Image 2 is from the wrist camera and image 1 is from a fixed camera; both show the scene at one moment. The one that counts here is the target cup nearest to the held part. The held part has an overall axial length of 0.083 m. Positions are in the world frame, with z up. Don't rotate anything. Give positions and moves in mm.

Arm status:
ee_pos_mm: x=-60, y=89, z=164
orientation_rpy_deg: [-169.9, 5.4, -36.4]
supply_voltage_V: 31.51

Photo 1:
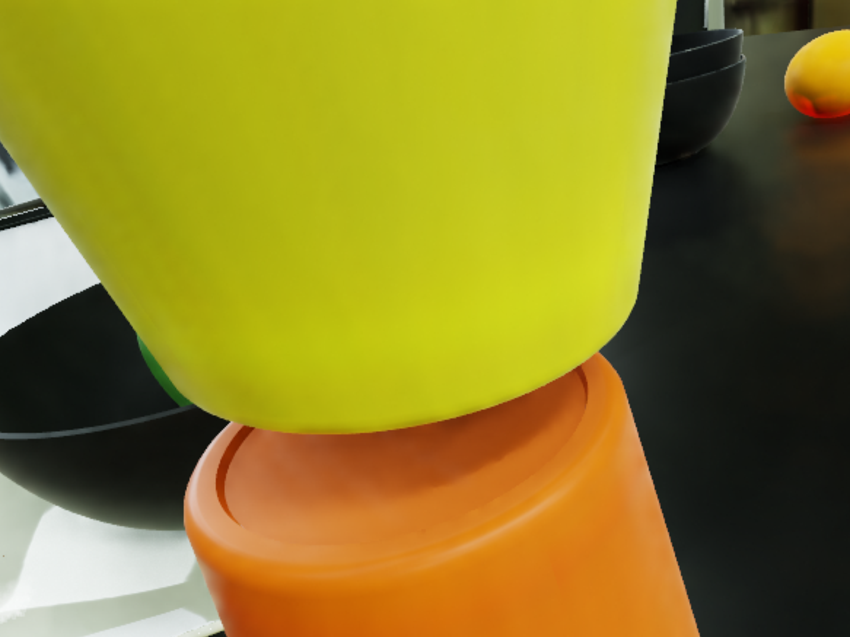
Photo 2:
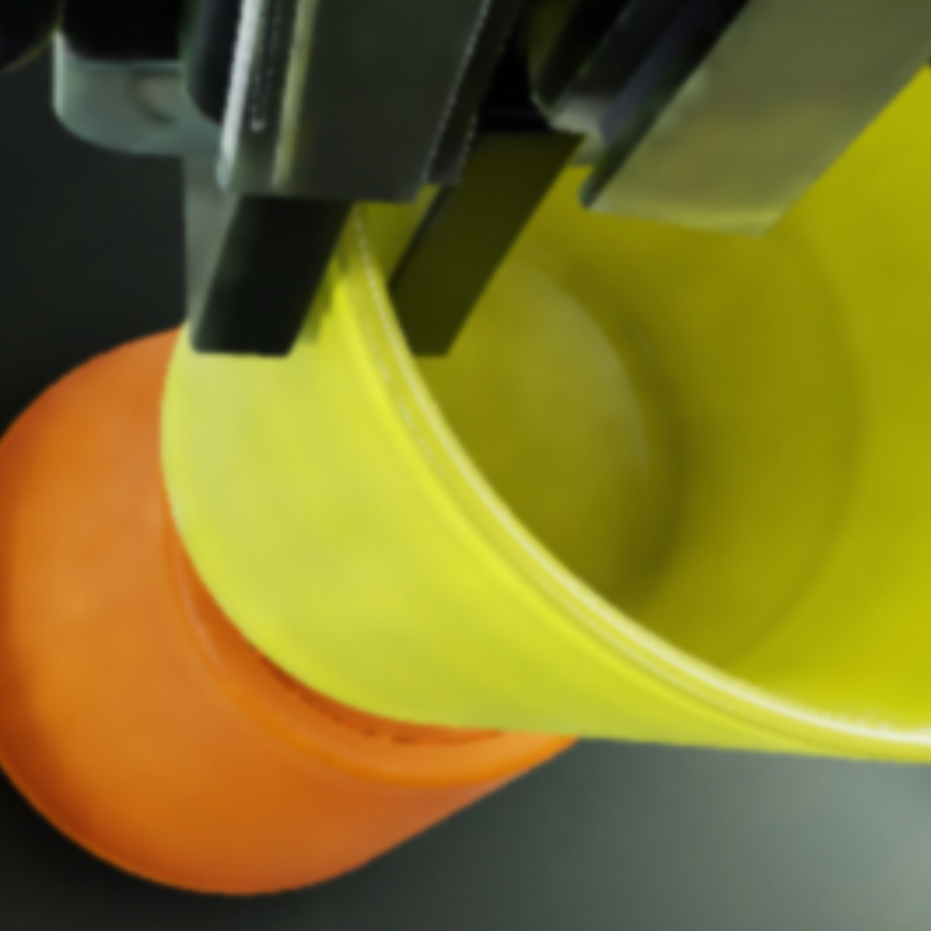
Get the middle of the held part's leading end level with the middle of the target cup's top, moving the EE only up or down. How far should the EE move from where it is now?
x=0, y=0, z=-11
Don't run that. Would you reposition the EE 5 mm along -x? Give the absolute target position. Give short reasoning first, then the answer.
Now at x=-60, y=89, z=164
Move by x=-5, y=0, z=0
x: -60 - 5 = -65
y: 89 + 0 = 89
z: 164 + 0 = 164
Final answer: x=-65, y=89, z=164
